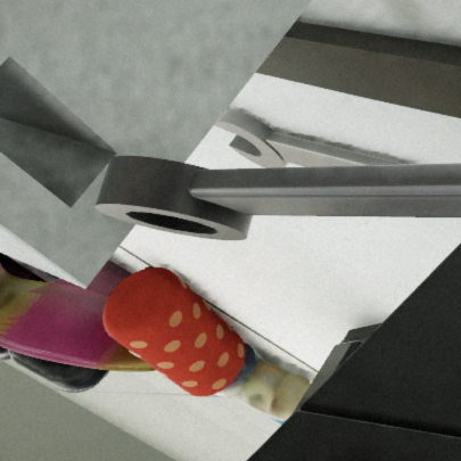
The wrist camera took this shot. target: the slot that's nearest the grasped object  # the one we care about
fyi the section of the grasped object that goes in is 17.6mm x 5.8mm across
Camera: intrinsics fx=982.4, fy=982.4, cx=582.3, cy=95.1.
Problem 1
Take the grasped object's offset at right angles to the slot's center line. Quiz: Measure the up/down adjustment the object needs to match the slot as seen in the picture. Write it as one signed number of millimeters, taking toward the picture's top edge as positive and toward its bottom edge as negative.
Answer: +4.4 mm
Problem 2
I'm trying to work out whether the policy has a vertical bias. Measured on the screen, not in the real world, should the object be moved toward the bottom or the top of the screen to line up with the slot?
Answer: Top
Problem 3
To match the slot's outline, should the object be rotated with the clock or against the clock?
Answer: with
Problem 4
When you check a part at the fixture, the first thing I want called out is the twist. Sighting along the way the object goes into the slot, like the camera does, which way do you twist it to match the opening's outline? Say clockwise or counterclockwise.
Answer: clockwise
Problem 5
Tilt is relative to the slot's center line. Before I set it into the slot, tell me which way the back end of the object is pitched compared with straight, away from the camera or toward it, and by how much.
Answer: Toward the camera by 5°
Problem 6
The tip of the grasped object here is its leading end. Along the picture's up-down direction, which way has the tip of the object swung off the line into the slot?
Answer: Downward
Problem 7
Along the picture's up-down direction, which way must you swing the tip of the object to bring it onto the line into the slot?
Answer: Upward
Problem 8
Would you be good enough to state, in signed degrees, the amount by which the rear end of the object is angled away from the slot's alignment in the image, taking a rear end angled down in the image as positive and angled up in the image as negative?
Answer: -11°
